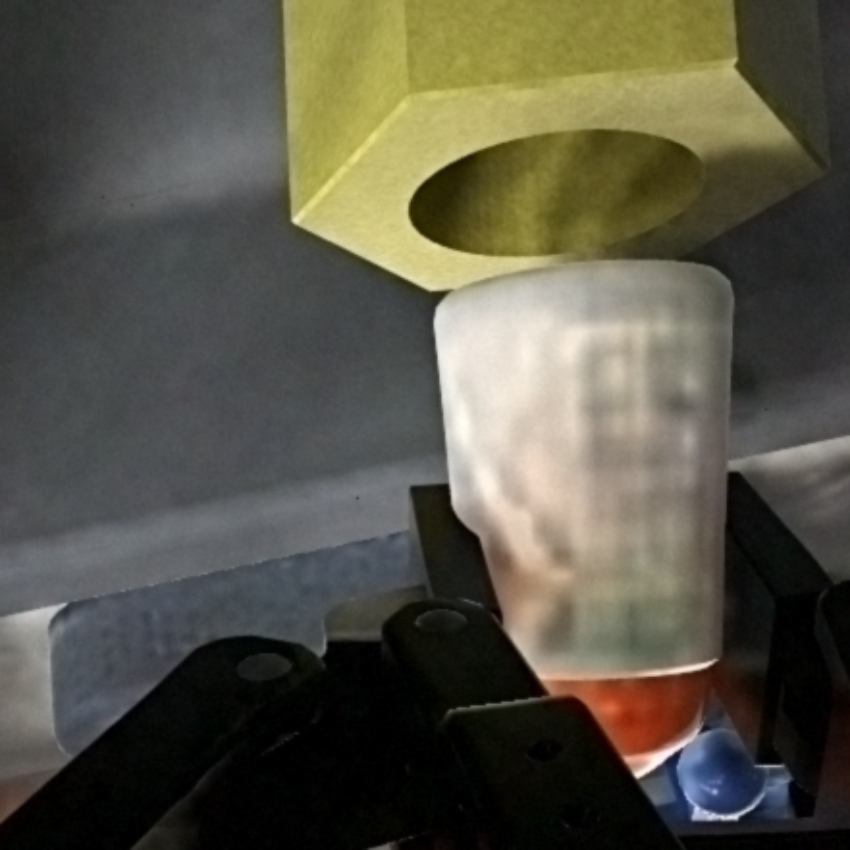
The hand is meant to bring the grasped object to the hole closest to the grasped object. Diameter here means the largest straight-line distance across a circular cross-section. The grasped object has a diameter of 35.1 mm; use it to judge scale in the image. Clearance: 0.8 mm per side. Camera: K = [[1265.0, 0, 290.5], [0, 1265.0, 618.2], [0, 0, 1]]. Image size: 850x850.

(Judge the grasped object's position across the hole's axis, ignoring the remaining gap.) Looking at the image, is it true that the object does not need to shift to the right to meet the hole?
Yes
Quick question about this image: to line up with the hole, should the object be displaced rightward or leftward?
It should be displaced leftward.
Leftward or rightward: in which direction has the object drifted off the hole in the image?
Rightward
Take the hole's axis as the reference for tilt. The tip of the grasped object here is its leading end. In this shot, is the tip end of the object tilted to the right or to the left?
It's tilted to the right.
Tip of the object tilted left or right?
Right
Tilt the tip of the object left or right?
Left
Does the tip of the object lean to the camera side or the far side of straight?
It leans to the camera side, by 10°.
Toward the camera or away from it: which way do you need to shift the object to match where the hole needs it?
Away
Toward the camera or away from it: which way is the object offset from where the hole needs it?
Toward
